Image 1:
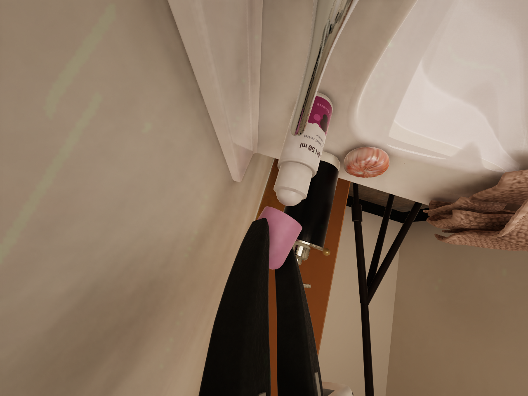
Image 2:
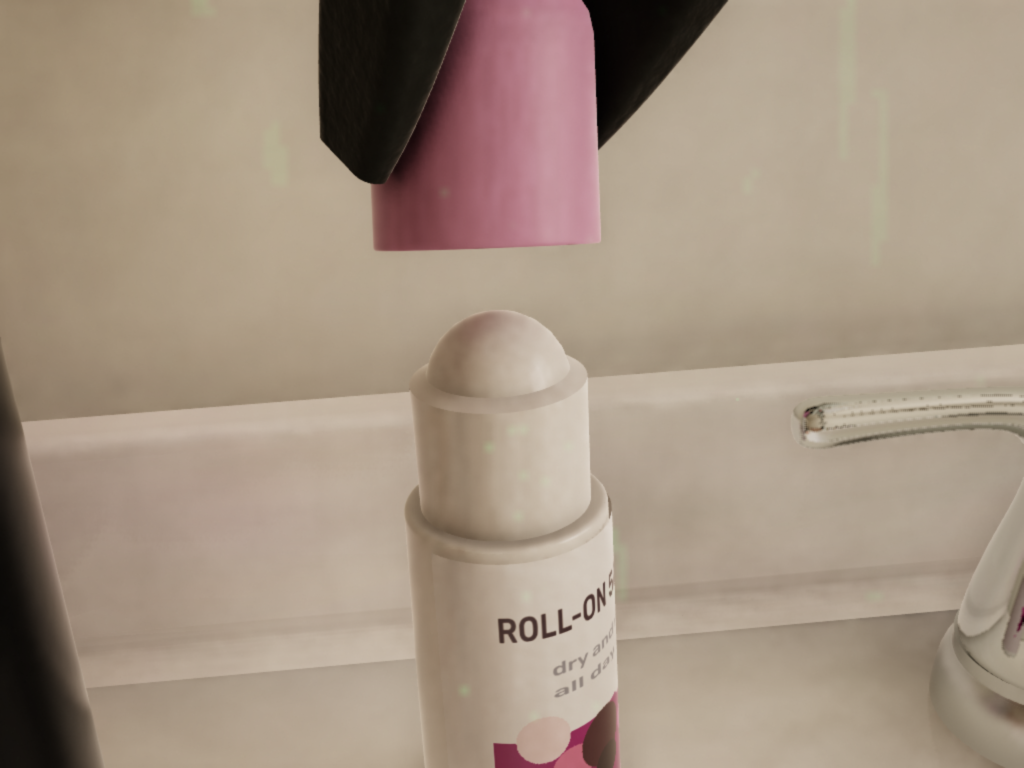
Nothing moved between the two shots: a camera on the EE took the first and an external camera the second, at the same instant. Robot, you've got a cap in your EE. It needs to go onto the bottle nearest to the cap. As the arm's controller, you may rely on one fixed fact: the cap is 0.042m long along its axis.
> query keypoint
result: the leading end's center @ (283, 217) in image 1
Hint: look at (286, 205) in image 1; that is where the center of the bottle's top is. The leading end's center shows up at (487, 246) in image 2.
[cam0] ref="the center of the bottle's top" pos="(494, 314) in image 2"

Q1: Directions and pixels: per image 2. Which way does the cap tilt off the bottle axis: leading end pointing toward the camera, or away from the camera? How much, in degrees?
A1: Toward, 14 degrees
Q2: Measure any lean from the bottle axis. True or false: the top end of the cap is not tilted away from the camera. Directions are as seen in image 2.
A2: False
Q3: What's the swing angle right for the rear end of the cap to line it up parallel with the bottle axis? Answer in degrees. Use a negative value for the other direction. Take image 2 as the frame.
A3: -1
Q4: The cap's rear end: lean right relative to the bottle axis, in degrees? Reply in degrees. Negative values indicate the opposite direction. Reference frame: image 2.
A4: 1
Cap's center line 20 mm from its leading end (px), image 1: (271, 238)
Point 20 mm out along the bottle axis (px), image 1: (280, 227)
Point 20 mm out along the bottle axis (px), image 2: (486, 195)
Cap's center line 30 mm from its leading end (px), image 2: (479, 56)
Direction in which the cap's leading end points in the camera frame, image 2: [0.04, 0.99, 0.14]
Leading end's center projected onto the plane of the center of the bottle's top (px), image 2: (491, 315)
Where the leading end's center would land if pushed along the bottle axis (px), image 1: (286, 205)
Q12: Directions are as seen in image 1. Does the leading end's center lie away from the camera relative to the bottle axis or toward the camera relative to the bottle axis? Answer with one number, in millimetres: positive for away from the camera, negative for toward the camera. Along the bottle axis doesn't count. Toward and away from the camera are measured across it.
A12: 0
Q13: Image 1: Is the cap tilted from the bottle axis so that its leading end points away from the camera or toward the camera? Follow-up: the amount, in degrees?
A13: Away, 4 degrees
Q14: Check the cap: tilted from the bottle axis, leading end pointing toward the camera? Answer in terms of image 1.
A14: No
